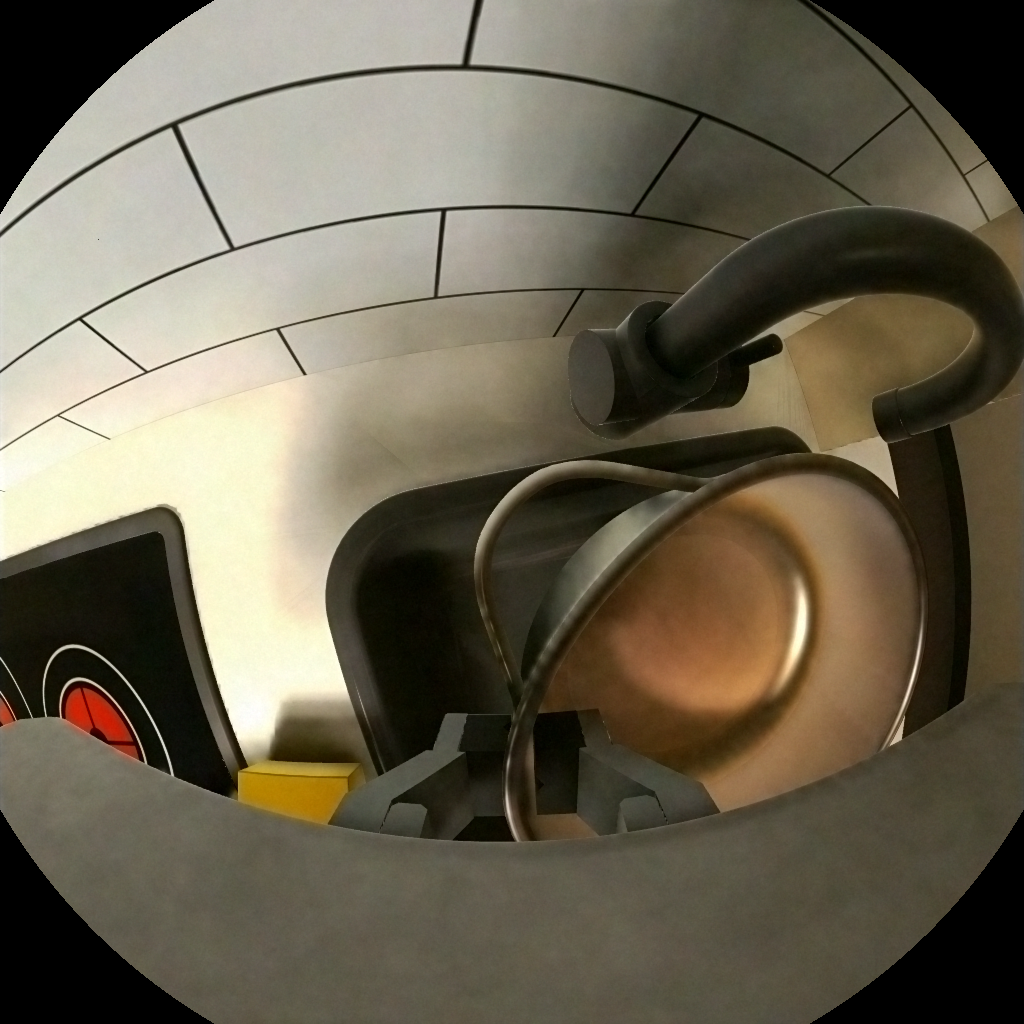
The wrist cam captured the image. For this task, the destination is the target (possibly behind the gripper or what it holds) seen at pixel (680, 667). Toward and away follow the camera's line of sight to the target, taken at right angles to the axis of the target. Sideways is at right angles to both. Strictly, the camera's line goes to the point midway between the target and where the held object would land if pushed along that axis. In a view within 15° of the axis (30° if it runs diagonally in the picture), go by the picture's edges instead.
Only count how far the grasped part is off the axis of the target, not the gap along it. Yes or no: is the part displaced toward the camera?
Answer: Yes

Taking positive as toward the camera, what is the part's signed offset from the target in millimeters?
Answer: +22 mm

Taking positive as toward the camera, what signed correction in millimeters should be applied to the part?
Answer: -22 mm

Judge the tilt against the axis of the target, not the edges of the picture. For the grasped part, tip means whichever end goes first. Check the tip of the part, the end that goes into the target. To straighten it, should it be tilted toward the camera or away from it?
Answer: Toward the camera

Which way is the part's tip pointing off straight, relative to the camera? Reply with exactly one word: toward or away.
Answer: away

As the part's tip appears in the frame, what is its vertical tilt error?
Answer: Tip tilted up

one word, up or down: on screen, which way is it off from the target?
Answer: up

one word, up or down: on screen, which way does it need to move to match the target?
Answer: down

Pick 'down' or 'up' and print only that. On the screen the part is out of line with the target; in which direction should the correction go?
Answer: down
